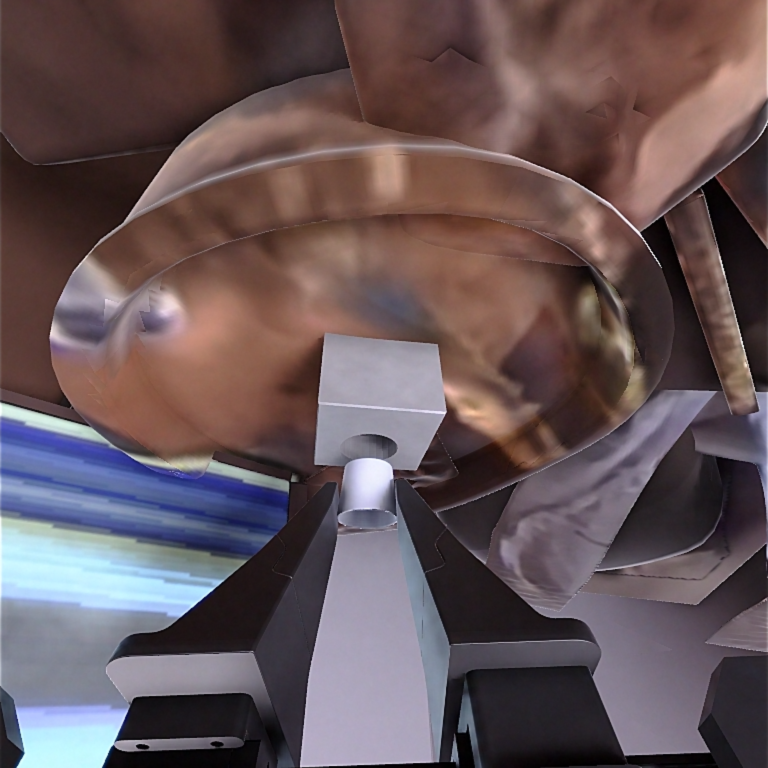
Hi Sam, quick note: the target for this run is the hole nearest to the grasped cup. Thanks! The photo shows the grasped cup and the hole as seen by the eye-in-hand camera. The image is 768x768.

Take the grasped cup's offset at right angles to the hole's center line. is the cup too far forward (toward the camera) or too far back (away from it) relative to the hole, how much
too far back, 4 mm

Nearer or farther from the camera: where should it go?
nearer

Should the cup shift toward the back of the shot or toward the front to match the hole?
Toward the front
